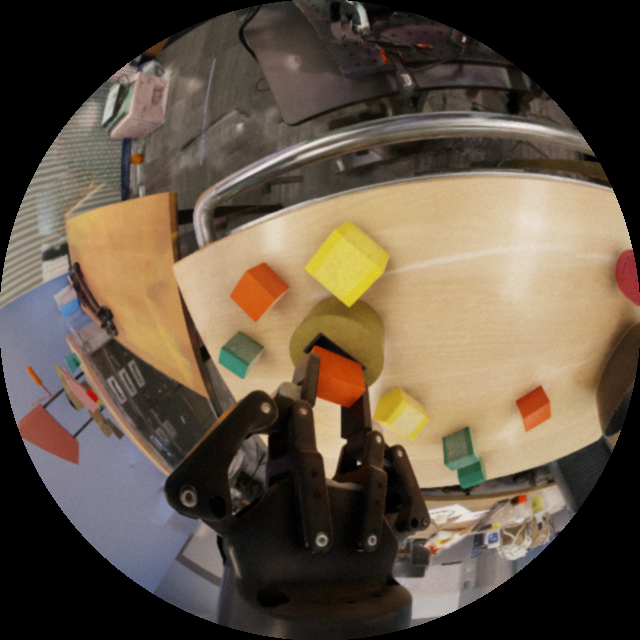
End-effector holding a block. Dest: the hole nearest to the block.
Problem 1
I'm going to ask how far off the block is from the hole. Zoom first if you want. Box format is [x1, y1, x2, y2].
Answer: [290, 310, 390, 410]
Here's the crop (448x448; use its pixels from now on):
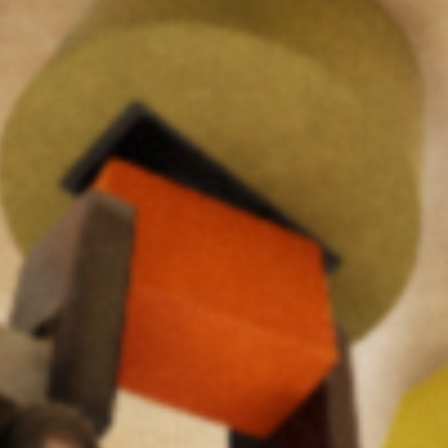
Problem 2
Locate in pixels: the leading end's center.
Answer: [191, 238]
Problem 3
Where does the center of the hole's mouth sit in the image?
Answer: [199, 223]
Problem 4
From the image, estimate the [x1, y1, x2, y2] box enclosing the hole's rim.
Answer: [72, 111, 329, 321]
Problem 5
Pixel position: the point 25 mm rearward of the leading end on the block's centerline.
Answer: [189, 355]
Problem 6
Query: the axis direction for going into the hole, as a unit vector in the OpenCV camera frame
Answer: [0.28, -0.44, 0.85]
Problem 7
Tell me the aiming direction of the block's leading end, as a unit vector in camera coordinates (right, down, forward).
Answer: [0.06, -0.50, 0.86]
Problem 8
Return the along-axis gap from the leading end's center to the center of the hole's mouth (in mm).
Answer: 4.7 mm
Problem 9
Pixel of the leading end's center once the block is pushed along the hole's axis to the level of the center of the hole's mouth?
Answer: [198, 221]
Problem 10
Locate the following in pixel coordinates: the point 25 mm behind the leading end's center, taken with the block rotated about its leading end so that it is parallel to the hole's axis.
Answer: [149, 345]
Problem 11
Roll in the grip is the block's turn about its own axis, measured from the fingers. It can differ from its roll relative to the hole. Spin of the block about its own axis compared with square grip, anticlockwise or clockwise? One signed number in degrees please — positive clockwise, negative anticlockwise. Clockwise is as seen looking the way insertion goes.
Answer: -9
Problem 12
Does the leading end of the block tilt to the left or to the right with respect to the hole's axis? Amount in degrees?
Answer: left, 13 degrees
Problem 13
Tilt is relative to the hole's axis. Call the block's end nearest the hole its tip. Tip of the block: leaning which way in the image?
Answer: Left
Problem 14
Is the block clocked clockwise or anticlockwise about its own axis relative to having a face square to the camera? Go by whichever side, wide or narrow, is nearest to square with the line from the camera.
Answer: clockwise
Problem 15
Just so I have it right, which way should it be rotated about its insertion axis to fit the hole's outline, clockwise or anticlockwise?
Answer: Clockwise
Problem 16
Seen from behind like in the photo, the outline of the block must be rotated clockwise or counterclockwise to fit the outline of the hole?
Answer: clockwise
